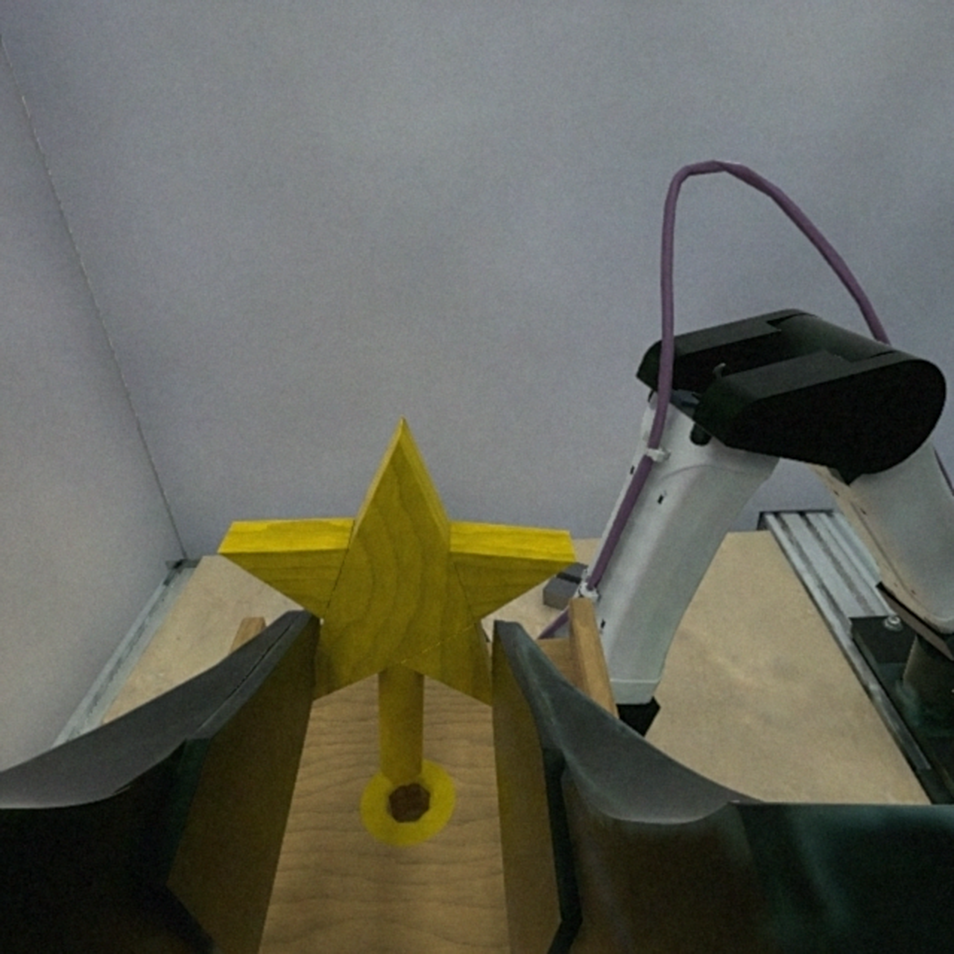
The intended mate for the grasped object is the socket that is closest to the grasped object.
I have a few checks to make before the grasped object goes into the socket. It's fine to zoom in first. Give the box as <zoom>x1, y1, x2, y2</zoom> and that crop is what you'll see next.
<zoom>310, 660, 520, 870</zoom>
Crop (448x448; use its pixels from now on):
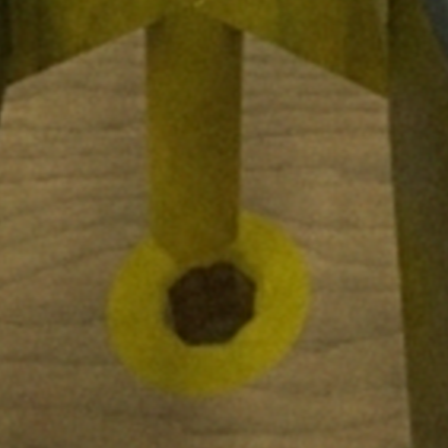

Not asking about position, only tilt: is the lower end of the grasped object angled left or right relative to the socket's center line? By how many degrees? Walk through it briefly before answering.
Lower end at [195, 238]
30 mm back along its center line: [195, 46]
If it were straight, that would be at [158, 54]
The difference has a component of 37.2 px right
At about 9.75 px/mm, that's 37.2 / 9.75 = 3.8 mm
Its rear end leans asin(3.8 / 30) = 7° that way, so its lower end points left
=> 7 degrees left
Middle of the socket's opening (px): [208, 297]
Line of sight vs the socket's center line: 35 degrees
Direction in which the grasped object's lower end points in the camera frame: [-0.05, 0.88, 0.48]
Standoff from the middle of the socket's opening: 11.1 mm
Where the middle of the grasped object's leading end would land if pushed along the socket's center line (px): [207, 298]
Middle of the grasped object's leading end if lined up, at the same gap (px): [196, 237]
